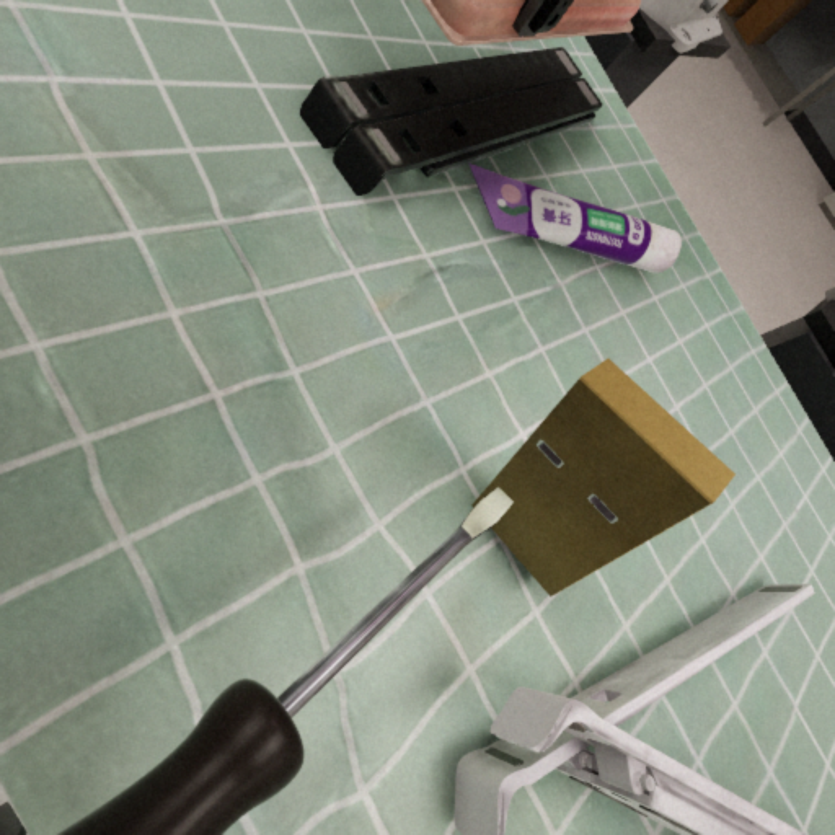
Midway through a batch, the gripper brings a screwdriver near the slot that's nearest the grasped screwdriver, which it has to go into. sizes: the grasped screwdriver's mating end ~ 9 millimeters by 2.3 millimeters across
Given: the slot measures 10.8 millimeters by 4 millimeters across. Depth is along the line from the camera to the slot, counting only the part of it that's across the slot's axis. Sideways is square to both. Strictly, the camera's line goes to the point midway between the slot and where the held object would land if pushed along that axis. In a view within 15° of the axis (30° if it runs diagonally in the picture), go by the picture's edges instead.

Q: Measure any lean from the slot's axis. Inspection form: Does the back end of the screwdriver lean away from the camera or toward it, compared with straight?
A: The back end leans 6° toward the camera.
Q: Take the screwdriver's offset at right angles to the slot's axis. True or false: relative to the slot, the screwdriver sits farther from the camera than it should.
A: True
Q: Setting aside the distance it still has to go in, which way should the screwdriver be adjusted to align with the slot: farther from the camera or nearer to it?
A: Nearer
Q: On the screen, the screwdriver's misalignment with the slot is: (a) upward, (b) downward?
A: (b) downward
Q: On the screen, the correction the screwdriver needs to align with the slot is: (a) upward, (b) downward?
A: (a) upward
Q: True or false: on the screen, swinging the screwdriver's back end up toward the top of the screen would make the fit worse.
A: False
